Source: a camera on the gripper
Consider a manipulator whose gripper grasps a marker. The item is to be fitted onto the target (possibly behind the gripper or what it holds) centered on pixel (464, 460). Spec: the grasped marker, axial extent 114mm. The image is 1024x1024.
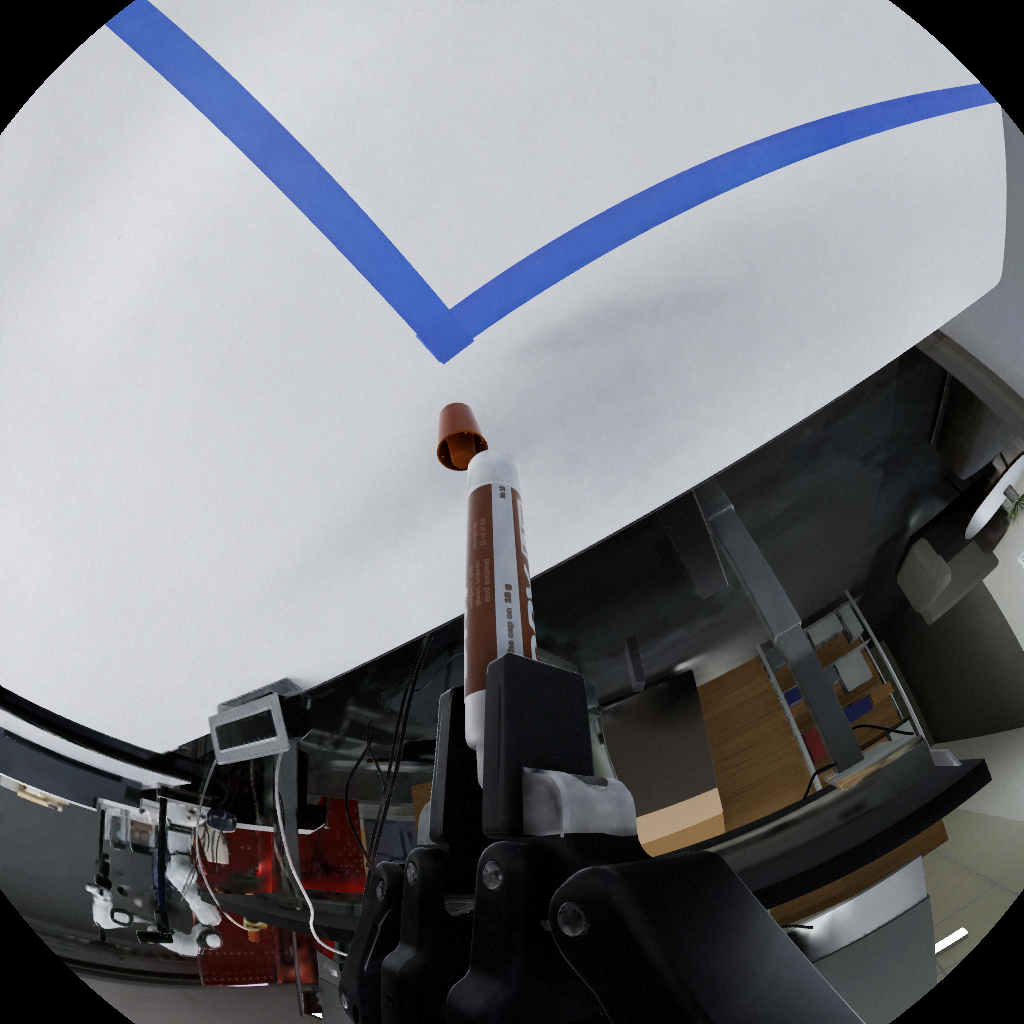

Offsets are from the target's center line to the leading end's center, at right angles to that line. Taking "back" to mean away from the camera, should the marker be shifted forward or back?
back
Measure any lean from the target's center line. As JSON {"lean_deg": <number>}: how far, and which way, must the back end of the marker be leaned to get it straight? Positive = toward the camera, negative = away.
{"lean_deg": -3}
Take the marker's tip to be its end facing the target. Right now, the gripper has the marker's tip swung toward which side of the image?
Right
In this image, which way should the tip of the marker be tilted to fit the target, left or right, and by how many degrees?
Left, 8 degrees
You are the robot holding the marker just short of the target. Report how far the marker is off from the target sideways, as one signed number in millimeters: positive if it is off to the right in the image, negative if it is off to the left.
+9 mm
